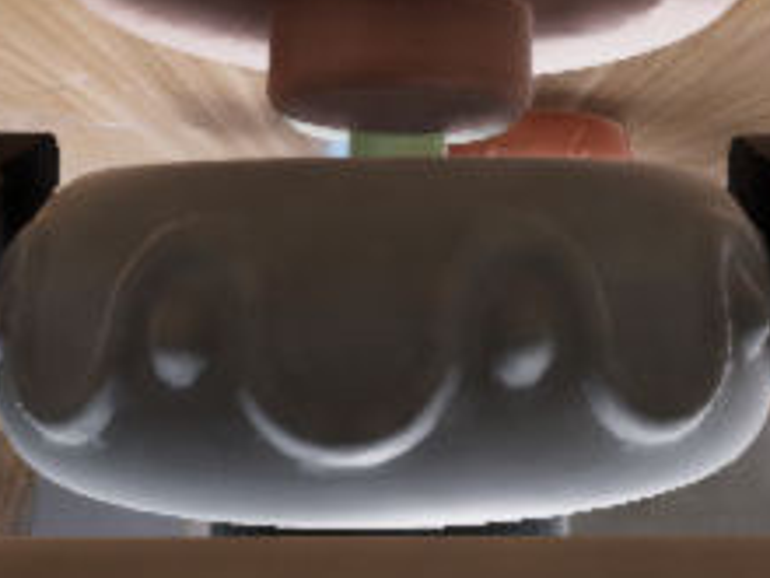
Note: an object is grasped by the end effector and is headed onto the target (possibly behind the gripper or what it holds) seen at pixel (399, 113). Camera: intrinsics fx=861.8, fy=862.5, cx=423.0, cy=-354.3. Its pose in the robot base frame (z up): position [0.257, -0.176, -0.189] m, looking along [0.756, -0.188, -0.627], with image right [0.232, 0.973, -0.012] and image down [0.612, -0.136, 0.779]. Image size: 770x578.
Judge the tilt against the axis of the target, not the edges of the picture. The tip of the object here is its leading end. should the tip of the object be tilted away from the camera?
yes
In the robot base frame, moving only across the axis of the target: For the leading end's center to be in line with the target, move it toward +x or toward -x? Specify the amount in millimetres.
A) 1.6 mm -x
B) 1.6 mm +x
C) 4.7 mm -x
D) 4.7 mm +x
D
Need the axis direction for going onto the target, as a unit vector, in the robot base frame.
[0.00, 0.00, -1.00]
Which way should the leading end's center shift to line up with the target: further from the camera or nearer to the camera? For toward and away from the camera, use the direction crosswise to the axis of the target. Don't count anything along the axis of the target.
Further
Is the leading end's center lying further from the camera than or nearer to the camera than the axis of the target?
Nearer
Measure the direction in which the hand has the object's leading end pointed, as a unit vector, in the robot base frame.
[-0.10, 0.00, -1.00]
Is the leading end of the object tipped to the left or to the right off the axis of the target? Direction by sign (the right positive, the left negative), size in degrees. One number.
-1
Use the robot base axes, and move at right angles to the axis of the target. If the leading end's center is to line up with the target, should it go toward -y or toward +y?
-y
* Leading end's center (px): (393, 171)
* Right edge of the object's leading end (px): (703, 168)
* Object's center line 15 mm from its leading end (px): (390, 395)
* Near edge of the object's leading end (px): (393, 152)
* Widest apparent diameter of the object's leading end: 655 px
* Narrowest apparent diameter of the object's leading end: 31 px
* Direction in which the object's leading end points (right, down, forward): [-0.01, -0.83, 0.55]
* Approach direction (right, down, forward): [0.01, -0.78, 0.63]
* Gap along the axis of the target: 5.4 mm
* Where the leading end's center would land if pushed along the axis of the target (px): (395, 103)
